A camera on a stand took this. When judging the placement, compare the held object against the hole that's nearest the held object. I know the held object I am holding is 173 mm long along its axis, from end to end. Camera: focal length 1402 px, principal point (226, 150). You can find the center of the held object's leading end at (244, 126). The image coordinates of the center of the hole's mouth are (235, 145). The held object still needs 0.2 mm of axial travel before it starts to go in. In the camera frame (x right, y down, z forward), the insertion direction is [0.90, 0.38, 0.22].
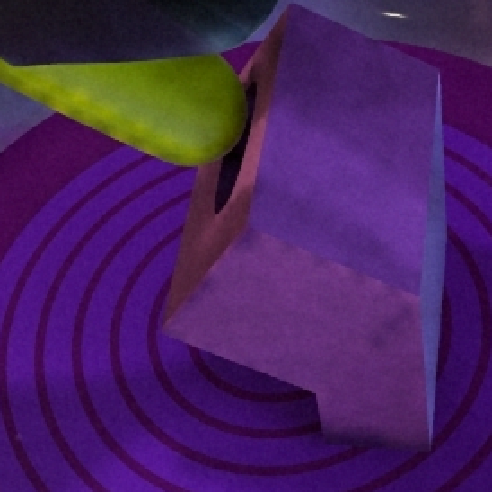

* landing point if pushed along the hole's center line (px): (245, 127)
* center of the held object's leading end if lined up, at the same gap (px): (235, 145)
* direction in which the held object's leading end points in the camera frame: [0.90, 0.38, 0.19]
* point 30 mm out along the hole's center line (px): (59, 70)
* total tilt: 1 degree
